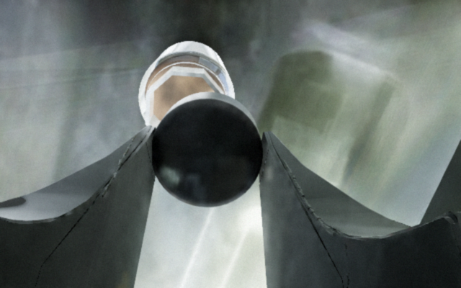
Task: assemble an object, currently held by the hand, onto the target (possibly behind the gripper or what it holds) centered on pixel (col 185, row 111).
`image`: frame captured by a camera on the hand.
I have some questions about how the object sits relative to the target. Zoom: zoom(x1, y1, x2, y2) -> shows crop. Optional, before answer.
zoom(80, 0, 330, 250)
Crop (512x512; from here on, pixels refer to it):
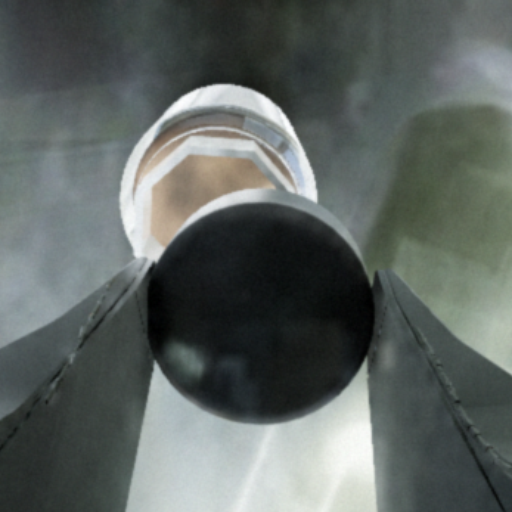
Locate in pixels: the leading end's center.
[263, 292]
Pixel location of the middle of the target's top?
[216, 227]
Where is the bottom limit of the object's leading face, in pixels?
[265, 391]
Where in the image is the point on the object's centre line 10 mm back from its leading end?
[261, 305]
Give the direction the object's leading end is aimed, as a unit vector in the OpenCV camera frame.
[-0.01, -0.22, 0.97]
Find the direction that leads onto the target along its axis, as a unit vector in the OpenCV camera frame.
[-0.07, -0.29, 0.95]
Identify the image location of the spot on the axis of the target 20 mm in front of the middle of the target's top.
[213, 254]
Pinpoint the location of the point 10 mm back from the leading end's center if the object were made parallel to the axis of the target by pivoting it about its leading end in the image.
[265, 309]
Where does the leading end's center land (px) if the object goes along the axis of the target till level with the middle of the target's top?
[262, 279]
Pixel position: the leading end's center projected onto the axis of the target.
[214, 238]
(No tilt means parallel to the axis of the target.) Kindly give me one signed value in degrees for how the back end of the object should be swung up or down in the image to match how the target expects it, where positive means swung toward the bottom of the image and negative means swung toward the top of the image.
+4°
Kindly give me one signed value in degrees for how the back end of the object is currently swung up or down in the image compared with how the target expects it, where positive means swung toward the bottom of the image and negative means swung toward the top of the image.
-4°
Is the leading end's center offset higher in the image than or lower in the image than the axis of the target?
Lower
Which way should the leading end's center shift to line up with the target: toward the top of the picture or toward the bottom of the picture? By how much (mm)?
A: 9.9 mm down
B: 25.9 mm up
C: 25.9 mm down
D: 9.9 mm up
D
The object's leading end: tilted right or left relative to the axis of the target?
Right
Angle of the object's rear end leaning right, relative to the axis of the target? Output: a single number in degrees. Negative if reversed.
-4
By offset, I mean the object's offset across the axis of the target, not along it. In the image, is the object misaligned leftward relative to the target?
No
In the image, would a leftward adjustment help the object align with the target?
Yes
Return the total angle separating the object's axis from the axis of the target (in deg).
5
